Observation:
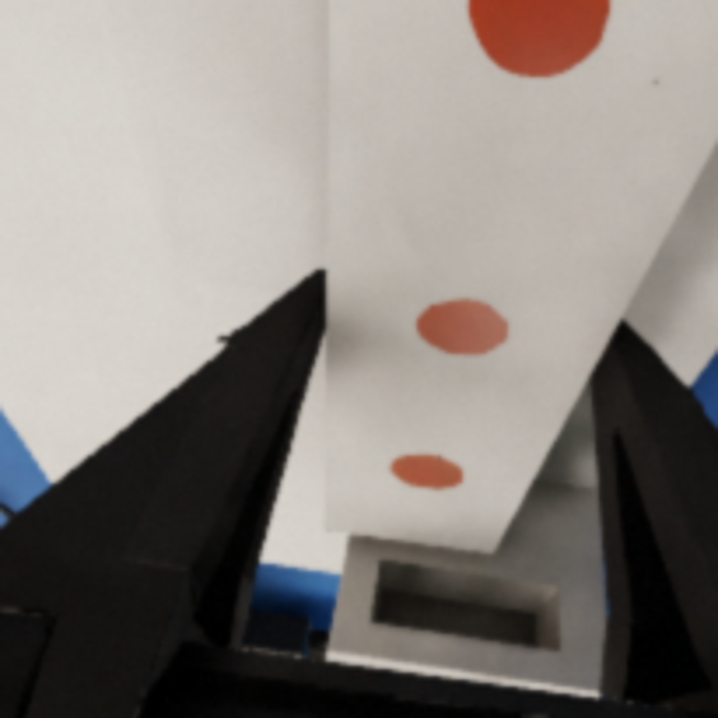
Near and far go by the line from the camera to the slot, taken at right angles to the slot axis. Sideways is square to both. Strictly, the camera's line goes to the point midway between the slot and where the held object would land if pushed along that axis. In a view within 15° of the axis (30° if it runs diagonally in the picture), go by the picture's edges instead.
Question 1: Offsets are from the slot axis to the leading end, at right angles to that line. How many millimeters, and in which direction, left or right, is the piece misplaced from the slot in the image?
26.7 mm, left
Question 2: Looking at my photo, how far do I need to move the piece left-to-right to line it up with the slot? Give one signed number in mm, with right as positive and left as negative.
+26.7 mm
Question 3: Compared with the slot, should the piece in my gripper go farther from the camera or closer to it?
It should go closer to the camera.
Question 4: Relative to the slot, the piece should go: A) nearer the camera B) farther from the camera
A
